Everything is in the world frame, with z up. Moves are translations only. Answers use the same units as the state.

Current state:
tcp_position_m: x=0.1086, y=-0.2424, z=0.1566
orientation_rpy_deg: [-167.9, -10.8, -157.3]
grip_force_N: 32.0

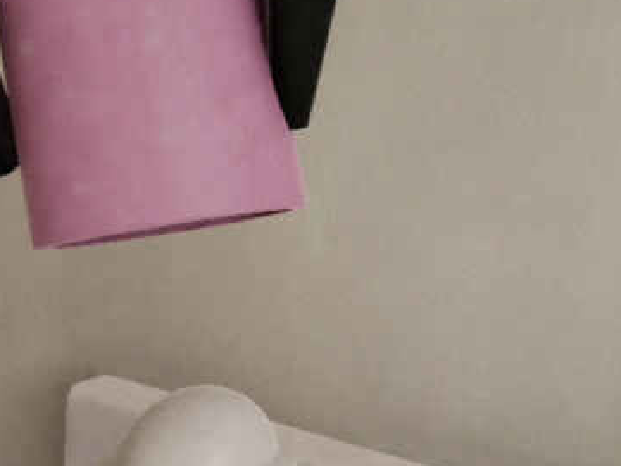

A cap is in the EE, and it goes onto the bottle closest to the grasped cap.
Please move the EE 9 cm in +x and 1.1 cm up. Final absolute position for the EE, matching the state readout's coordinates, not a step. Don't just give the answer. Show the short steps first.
Now at x=0.1086, y=-0.2424, z=0.1566
Move by x=0.0900, y=0.0000, z=0.0110
x: 0.1086 + 0.0900 = 0.1986
y: -0.2424 + 0.0000 = -0.2424
z: 0.1566 + 0.0110 = 0.1676
Final answer: x=0.1986, y=-0.2424, z=0.1676

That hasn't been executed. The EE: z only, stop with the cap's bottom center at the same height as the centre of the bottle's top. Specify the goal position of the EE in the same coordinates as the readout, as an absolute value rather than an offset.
x=0.1086, y=-0.2424, z=0.1299
